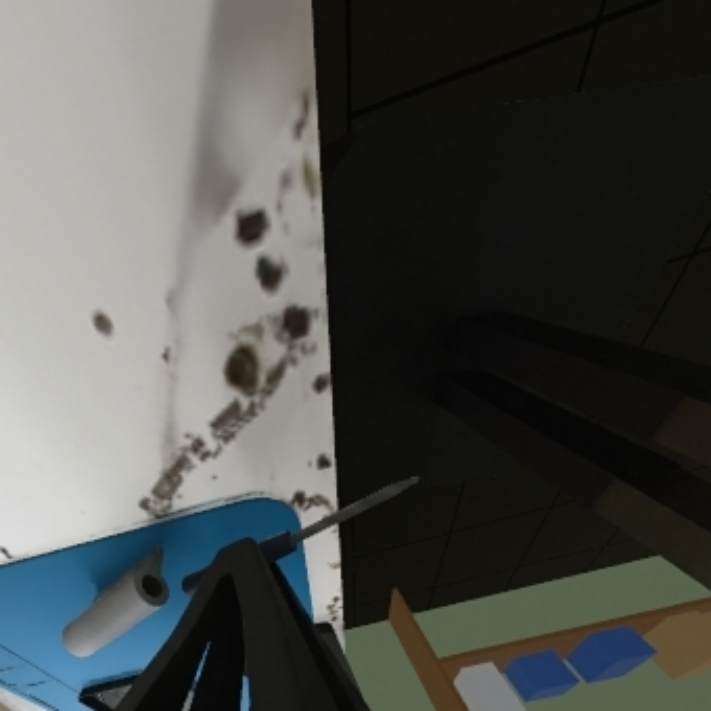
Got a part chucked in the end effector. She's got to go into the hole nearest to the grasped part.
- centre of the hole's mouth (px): (152, 586)
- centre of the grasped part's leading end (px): (187, 586)
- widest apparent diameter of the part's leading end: 22 px
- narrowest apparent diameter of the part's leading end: 14 px
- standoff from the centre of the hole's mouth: 0.0083 m
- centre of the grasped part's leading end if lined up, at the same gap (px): (166, 575)
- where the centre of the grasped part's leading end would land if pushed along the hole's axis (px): (173, 596)
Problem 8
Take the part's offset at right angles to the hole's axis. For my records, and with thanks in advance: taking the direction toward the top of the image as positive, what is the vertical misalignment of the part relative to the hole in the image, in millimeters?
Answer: -8.1 mm
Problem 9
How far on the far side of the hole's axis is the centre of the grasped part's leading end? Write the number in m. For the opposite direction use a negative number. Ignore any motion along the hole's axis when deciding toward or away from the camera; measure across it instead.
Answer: 0.0066
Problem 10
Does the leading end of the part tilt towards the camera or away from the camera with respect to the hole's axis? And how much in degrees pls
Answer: away, 5 degrees
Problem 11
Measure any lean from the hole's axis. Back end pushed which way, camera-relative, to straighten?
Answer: Away from the camera.
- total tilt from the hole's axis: 9 degrees
